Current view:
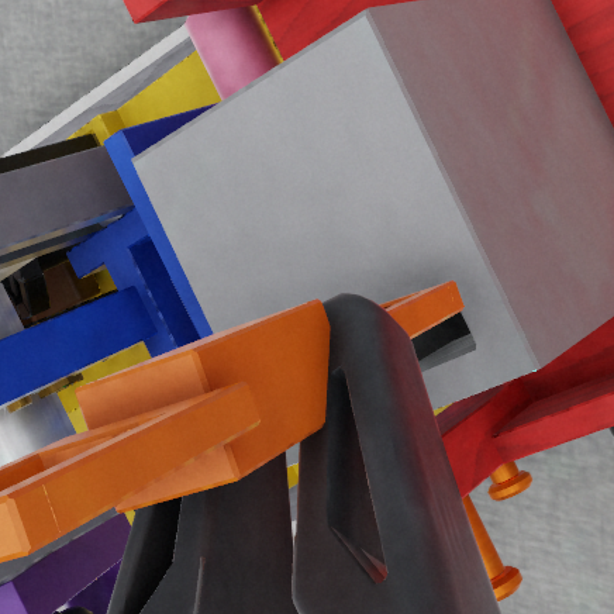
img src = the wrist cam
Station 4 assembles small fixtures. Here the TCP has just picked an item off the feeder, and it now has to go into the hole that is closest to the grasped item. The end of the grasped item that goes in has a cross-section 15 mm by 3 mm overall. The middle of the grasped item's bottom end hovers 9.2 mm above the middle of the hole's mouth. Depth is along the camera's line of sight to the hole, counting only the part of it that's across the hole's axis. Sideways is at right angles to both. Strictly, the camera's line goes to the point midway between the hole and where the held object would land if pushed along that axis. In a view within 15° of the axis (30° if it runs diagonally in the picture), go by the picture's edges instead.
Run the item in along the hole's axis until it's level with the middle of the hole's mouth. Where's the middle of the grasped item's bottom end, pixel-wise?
[433, 294]
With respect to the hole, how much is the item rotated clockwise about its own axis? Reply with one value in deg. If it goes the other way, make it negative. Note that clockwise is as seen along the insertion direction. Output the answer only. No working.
6
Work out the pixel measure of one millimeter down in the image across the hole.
9.5
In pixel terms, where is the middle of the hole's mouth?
[401, 353]
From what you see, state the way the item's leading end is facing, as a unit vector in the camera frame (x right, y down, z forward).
[0.41, -0.15, 0.90]
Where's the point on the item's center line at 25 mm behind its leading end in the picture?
[288, 367]
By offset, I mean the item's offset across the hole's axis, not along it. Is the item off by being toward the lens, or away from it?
Toward the lens, 6.9 mm.
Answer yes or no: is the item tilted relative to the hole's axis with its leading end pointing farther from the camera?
yes
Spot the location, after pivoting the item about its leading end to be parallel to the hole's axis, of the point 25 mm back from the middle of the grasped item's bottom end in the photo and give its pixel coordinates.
[244, 393]
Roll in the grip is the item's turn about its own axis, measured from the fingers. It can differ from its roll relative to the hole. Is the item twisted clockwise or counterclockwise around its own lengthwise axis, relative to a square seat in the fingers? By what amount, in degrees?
1 degree clockwise
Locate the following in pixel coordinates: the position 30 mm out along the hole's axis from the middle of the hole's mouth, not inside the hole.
[240, 447]
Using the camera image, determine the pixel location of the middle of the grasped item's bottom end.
[390, 316]
